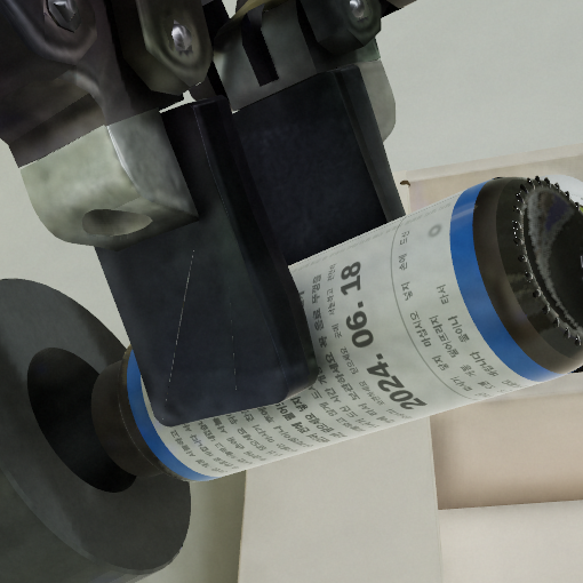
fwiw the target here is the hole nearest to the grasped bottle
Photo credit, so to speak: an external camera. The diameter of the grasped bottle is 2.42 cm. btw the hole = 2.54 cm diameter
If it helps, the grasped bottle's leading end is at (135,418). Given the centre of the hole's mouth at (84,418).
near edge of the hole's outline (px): (47,440)
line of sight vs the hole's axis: 60°
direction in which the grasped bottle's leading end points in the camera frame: [-0.60, 0.28, 0.75]
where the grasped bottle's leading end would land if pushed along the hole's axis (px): (99,440)
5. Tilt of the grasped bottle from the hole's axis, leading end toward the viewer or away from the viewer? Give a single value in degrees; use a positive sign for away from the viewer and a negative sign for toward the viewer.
+15
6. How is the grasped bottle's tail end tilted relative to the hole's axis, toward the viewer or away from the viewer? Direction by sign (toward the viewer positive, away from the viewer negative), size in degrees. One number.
+15
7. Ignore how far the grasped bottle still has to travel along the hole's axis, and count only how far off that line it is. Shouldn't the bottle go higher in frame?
Yes
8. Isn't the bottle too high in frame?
No
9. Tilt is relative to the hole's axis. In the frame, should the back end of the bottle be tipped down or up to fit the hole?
up
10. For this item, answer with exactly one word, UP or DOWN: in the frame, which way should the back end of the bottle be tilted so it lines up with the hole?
UP
